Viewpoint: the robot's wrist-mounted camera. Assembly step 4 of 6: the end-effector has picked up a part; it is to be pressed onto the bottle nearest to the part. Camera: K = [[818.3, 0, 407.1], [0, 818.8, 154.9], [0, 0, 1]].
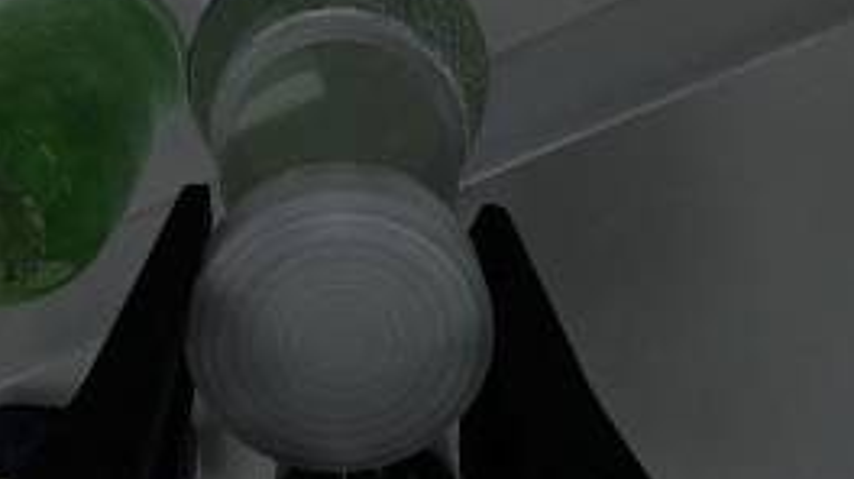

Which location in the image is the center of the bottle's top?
(341, 181)
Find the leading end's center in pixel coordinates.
(341, 297)
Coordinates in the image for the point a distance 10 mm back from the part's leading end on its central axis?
(341, 332)
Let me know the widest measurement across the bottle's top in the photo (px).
243 px
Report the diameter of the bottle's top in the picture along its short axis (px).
214 px
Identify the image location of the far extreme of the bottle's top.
(340, 282)
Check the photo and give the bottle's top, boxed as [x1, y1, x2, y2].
[218, 67, 461, 281]
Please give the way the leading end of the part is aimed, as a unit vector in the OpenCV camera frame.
[-0.09, -0.29, 0.95]
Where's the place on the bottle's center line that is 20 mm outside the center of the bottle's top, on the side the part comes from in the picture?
(341, 258)
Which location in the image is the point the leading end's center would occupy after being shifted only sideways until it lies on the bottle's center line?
(341, 209)
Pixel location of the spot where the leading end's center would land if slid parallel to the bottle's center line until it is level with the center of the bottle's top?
(341, 265)
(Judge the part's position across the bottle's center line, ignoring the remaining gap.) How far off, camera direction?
14.3 mm too far from the camera.
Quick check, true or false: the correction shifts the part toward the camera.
True
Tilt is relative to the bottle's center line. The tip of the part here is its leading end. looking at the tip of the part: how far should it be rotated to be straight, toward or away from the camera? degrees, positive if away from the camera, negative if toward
-9°
